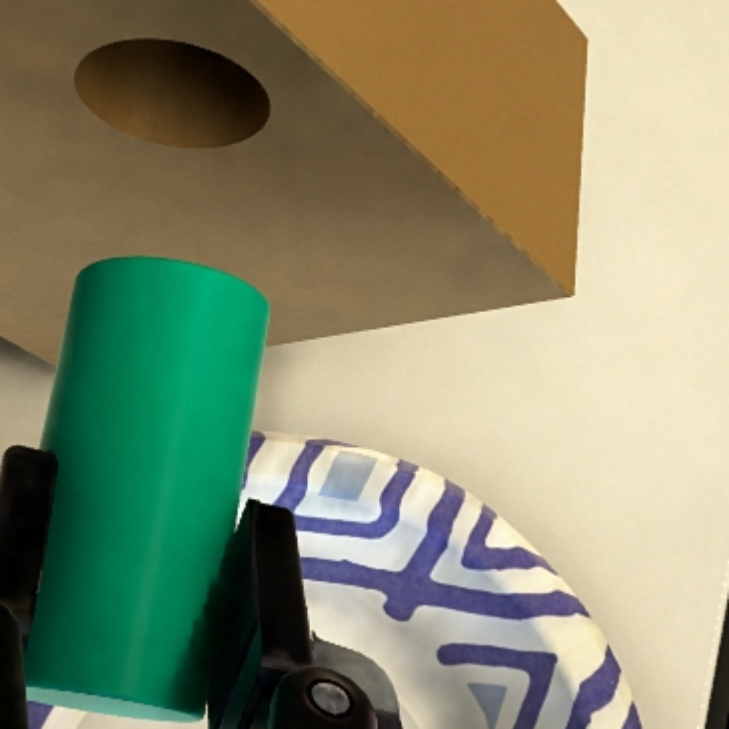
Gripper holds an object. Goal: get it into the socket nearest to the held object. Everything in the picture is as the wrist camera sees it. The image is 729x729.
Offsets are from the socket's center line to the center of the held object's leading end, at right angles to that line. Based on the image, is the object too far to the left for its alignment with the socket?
No
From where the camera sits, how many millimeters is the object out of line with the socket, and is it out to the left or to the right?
5.9 mm, to the right
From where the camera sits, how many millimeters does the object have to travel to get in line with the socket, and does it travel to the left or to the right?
5.9 mm, to the left
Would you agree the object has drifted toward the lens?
No
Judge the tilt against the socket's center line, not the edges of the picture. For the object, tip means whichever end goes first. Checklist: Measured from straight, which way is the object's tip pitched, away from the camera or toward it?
The tip is pitched 4° toward the camera.
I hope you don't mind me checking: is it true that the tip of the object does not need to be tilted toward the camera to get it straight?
Yes
